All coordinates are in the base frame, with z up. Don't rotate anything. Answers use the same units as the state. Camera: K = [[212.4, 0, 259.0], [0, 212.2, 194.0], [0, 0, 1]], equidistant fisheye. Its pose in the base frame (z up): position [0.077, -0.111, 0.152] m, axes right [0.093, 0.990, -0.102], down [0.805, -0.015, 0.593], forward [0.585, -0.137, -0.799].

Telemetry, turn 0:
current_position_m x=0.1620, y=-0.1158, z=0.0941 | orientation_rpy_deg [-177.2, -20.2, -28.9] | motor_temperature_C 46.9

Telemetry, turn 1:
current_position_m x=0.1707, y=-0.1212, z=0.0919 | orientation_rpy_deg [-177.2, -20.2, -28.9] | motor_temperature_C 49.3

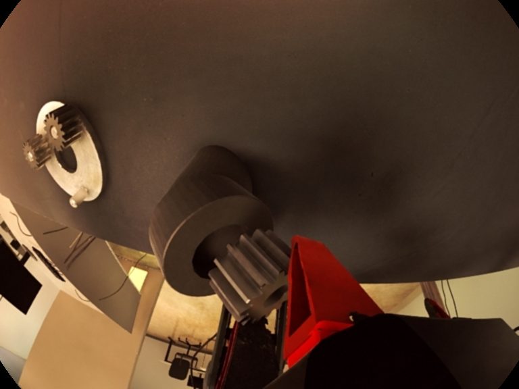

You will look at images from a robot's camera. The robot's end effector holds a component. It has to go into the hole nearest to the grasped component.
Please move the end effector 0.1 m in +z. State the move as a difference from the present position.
x=0.0000, y=0.0000, z=0.1000
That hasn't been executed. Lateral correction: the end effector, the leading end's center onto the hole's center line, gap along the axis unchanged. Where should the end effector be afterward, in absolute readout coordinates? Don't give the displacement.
x=0.1831, y=-0.1231, z=0.0936
